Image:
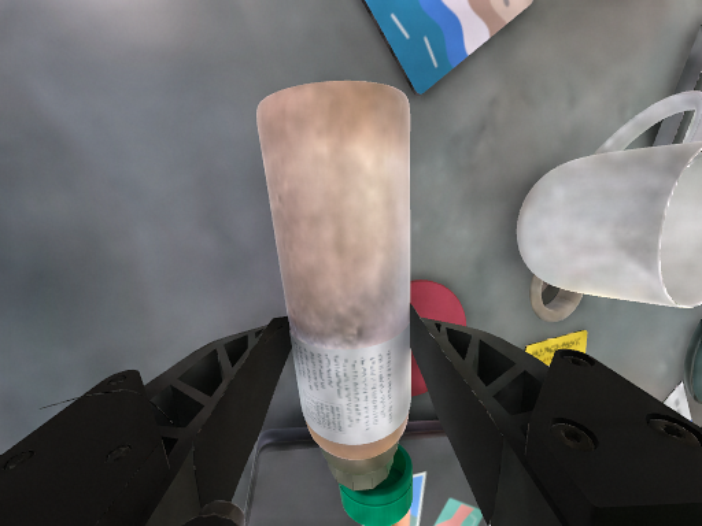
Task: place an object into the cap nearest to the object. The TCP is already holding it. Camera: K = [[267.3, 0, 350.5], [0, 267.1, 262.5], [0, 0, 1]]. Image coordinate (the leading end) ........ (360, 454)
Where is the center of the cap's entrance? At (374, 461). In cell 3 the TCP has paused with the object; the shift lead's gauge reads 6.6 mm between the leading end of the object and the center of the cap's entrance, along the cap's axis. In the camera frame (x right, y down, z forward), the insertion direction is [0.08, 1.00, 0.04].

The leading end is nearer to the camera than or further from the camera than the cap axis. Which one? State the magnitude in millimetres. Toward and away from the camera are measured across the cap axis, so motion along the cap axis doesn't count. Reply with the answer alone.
Nearer, 2 mm
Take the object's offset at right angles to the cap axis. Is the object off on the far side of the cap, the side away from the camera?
No
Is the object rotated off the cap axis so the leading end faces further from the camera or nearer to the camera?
Further
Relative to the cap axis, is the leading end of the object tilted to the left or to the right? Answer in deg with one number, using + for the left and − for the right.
0
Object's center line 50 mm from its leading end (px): (354, 377)
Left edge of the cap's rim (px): (342, 464)
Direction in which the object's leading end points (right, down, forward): [0.07, 0.95, 0.29]
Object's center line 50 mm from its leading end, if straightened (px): (352, 363)
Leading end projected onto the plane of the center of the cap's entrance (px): (361, 466)
